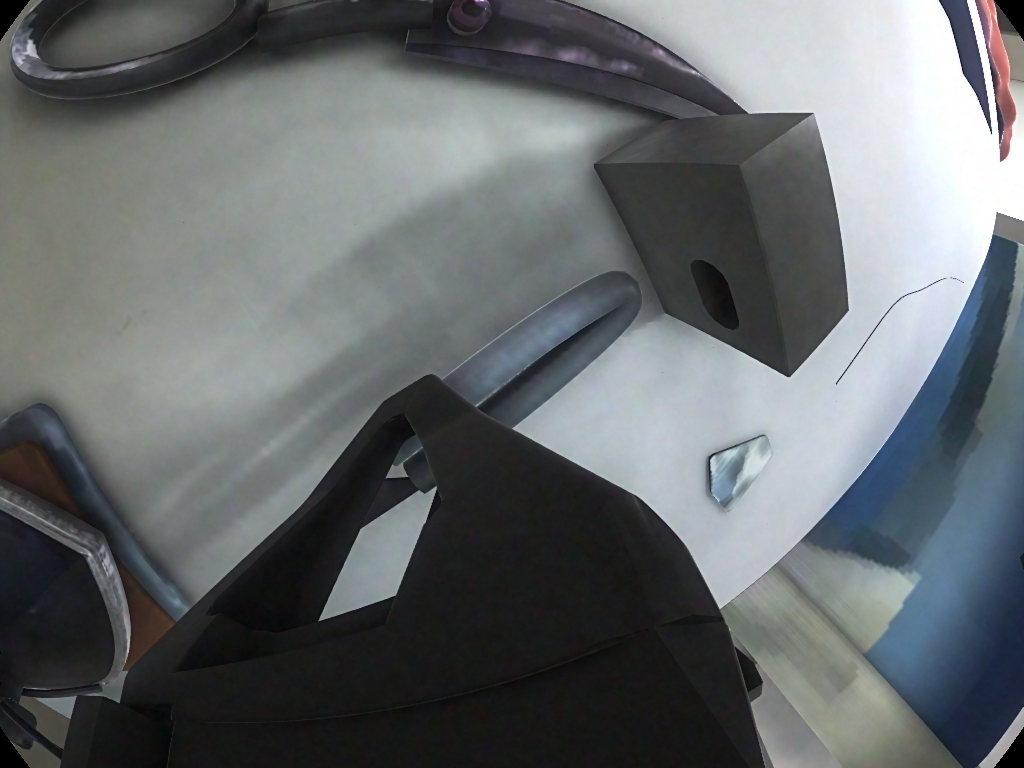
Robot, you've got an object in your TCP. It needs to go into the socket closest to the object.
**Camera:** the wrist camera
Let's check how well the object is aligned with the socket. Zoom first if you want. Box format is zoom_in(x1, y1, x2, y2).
zoom_in(350, 90, 810, 550)
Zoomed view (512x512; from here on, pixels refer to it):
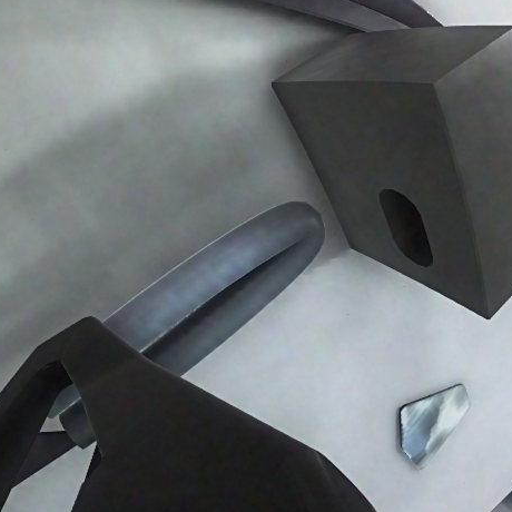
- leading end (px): [318, 215]
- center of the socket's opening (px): [406, 228]
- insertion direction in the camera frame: [0.79, -0.62, 0.00]
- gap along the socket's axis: 21.6 mm
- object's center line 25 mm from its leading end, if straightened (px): [230, 284]
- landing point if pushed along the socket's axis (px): [383, 164]
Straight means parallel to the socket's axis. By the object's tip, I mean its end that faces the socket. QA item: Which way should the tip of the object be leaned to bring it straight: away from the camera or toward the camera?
The tip should be leaned 4.1° toward the camera.
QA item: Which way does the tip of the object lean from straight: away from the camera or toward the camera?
The tip leans 4.1° away from the camera.
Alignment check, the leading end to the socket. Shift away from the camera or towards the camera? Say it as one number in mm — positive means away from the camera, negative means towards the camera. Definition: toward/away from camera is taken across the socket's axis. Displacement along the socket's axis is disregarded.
11.3
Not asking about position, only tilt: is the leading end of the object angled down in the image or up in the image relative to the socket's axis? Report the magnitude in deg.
down, 0.3 degrees
